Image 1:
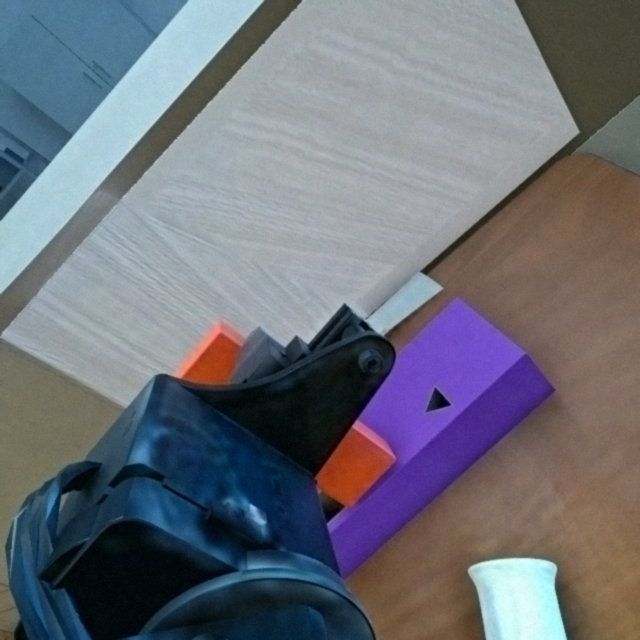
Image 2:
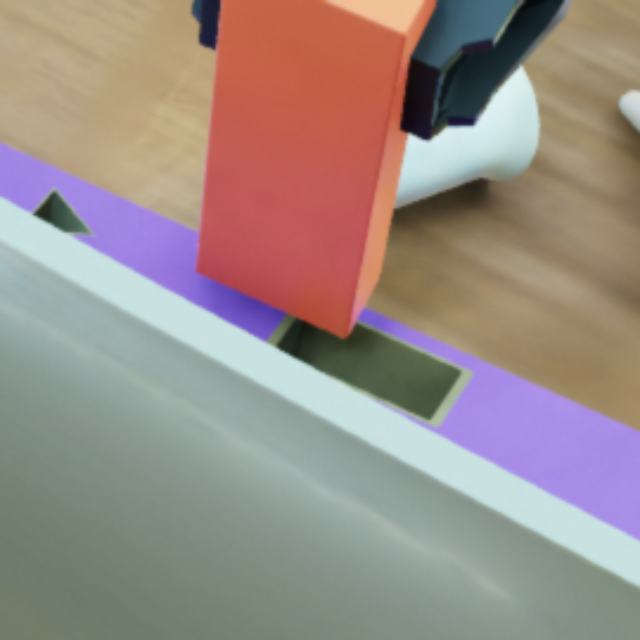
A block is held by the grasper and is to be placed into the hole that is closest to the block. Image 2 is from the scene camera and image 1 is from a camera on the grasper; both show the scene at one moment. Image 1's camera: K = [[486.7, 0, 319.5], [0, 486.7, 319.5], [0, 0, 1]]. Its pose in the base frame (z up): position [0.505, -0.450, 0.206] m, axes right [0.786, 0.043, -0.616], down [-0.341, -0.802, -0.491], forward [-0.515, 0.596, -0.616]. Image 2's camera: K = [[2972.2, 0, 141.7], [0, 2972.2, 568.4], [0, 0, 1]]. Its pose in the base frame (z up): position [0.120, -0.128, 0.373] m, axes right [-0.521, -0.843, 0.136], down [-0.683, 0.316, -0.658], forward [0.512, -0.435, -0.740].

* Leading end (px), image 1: (368,474)
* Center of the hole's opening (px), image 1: (336,495)
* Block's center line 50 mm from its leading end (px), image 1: (275,410)
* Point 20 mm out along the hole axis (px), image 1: (307,482)
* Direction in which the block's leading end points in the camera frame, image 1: [0.73, 0.59, 0.35]
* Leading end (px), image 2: (286,275)
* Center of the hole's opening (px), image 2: (368,360)
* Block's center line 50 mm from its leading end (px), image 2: (312,109)
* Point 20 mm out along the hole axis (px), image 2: (392,272)
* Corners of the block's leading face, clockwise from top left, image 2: (228,212), (379,279), (346,341), (193,272)
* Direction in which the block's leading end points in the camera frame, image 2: [-0.03, 0.42, 0.91]
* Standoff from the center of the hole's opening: 4.1 mm
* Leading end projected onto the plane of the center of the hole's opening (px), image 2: (282,293)
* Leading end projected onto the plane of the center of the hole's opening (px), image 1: (374,477)
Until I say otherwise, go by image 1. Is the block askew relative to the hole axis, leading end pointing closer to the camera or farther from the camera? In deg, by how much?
Closer, 17 deg
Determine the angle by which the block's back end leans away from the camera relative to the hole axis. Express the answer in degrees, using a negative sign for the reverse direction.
+17
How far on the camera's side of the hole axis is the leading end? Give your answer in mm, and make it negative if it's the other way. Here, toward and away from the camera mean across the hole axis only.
+14.7
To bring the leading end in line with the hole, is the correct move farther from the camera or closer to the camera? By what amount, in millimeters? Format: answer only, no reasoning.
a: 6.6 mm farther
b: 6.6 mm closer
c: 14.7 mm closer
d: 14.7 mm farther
d
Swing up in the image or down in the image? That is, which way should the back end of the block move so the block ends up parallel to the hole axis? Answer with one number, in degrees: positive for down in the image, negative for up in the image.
+6
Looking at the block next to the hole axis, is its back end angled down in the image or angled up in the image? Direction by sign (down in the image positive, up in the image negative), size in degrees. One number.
-6
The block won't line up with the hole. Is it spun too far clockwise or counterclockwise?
It's spun 2° too far counterclockwise.
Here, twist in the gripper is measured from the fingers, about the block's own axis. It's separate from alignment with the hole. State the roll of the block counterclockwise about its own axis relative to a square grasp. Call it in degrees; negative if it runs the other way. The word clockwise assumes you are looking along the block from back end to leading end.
-1
